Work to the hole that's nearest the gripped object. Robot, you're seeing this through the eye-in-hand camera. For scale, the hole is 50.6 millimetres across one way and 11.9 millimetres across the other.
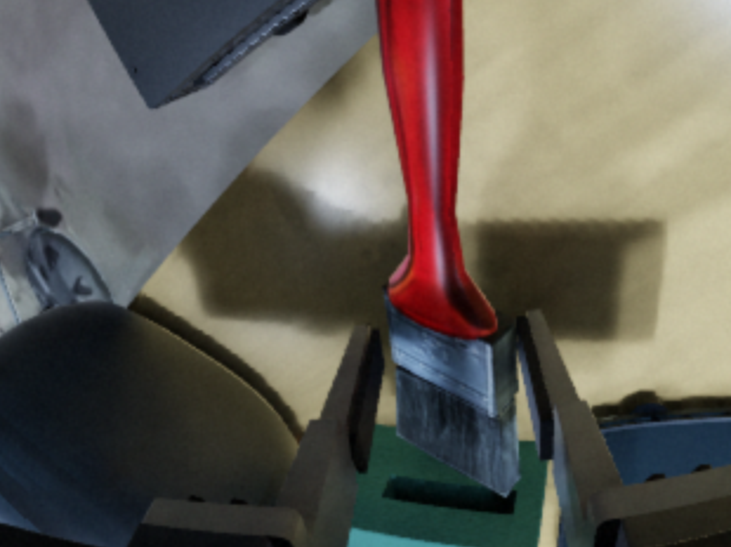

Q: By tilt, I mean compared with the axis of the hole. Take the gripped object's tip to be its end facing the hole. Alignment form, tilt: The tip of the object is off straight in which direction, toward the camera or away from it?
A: The tip is off straight by 5.5° away from the camera.

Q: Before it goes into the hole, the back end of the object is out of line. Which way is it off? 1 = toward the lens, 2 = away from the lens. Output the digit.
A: 1

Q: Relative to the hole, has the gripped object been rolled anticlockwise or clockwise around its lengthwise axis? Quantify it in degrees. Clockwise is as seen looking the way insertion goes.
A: clockwise, 25.4 degrees

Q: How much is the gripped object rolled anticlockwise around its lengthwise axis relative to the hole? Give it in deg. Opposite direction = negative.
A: -25.4

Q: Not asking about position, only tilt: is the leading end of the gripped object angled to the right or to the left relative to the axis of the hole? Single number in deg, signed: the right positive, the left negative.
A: 0.6

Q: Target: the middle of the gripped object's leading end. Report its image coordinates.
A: (455, 457)

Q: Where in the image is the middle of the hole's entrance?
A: (449, 495)

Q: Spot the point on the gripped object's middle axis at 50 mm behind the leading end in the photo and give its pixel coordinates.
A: (446, 359)

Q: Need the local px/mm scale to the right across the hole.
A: 2.6

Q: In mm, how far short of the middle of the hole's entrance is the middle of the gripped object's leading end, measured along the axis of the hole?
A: 23.3 mm

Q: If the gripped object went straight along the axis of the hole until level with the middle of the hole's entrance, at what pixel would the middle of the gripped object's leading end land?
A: (458, 494)

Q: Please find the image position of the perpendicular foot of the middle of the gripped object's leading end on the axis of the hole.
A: (445, 457)

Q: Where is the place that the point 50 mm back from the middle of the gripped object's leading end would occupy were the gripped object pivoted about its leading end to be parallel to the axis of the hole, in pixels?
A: (446, 348)
